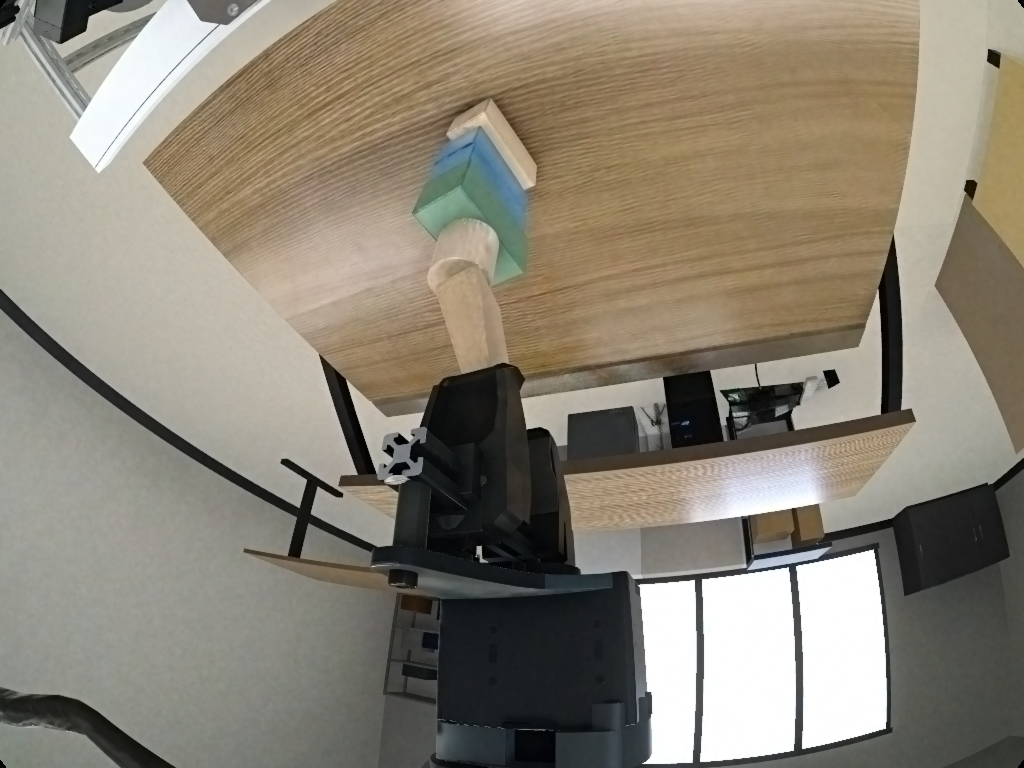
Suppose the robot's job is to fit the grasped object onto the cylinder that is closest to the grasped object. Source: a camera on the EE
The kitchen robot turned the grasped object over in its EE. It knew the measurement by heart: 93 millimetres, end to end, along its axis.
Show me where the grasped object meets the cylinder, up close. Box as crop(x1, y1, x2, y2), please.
crop(420, 240, 590, 410)
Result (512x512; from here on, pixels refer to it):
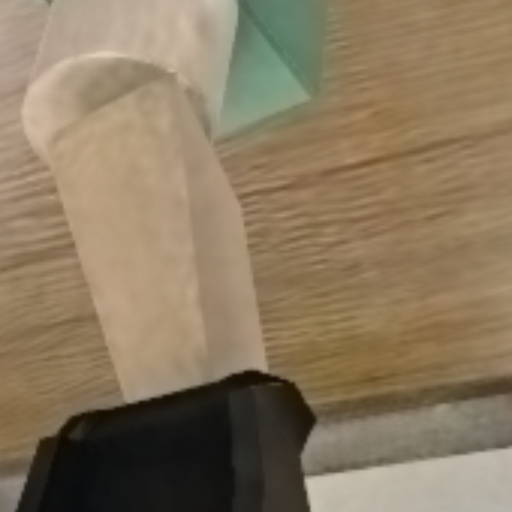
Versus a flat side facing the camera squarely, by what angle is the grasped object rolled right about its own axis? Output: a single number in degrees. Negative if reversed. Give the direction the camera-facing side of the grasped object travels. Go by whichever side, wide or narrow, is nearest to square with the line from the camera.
-12
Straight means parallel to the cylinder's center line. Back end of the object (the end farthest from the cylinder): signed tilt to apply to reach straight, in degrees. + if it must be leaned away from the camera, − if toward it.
11°
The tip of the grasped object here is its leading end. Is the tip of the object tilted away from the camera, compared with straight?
Yes
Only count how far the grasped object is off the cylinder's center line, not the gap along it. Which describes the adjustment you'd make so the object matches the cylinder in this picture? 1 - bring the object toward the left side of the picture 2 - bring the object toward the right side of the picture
1
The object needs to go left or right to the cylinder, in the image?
Left
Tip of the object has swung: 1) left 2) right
1
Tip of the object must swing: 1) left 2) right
2
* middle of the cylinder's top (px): [117, 130]
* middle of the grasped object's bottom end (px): [149, 166]
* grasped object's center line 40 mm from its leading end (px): [198, 356]
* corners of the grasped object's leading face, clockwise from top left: [50, 125], [173, 69], [242, 206], [129, 255]
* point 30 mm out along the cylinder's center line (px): [82, 280]
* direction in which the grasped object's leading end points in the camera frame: [-0.22, -0.73, 0.65]
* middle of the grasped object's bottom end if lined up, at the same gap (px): [109, 163]
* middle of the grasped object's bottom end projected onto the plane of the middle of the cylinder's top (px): [156, 133]
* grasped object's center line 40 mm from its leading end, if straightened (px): [105, 388]
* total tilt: 19°
